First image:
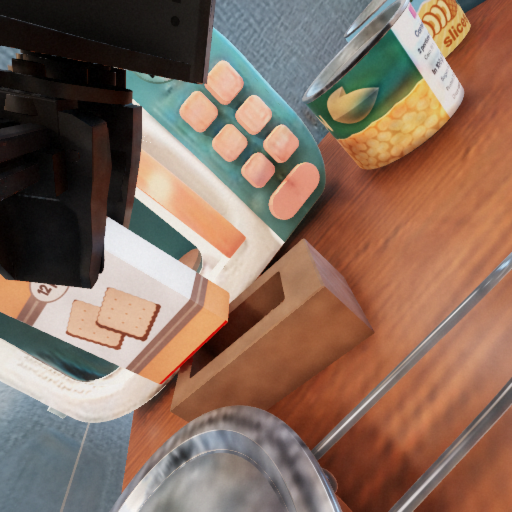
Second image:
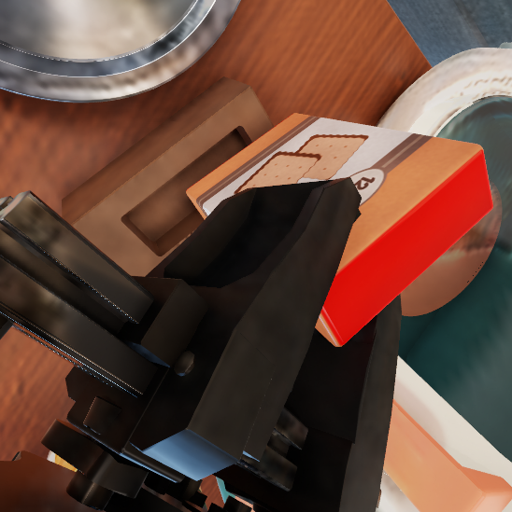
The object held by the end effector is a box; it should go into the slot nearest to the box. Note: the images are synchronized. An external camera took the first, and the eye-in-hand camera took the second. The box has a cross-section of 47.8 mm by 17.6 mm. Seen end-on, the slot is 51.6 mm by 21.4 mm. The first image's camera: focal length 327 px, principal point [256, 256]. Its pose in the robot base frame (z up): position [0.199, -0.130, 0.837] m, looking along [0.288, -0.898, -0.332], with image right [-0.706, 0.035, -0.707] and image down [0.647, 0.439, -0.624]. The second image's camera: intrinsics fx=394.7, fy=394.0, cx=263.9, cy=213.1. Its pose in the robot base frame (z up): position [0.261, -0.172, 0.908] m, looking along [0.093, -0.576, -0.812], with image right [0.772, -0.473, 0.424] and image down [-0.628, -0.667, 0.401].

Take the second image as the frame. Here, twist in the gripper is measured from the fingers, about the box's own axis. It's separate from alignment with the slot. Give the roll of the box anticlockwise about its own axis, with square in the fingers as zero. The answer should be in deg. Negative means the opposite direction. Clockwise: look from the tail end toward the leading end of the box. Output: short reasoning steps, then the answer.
Across its leading end, its midline runs from [197, 210] to [303, 132]
Square in the fingers, that would run from [201, 215] to [300, 126]
So it's rolled about 6° clockwise
So: -6
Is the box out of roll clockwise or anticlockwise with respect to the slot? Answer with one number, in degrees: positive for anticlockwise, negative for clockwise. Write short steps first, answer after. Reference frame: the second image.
Across its leading end, its midline runs from [197, 210] to [303, 132]
Matched to the slot, that would run from [200, 214] to [300, 127]
So it's rolled about 5° clockwise
So: -5
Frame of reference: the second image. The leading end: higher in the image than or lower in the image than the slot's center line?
higher
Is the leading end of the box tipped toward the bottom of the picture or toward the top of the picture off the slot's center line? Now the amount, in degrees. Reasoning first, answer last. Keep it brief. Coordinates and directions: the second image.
Leading end at [252, 169]
50 mm back along its center line: [341, 212]
If it were straight, that would be at [332, 232]
The difference has a component of 17.4 px toward the top of the picture
At about 3.59 px/mm, that's 17.4 / 3.59 = 4.8 mm
Its tail end leans asin(4.8 / 50) = 6° that way, so its leading end points toward the bottom of the picture
So: 6° down
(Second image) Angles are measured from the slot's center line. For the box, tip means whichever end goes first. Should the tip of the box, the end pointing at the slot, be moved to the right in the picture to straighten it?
Yes
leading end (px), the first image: [195, 340]
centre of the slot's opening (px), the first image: [234, 324]
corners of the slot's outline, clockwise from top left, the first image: [196, 342], [279, 270], [285, 299], [189, 379]
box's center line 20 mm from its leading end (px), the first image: [154, 318]
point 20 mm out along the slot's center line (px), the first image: [196, 294]
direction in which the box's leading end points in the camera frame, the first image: [0.77, 0.54, 0.36]
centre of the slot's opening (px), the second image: [199, 192]
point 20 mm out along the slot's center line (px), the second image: [217, 216]
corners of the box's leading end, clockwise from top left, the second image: [183, 189], [293, 111], [312, 152], [210, 228]
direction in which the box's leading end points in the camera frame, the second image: [-0.46, -0.30, 0.83]
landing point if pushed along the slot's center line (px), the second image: [247, 166]
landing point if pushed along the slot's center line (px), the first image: [203, 345]
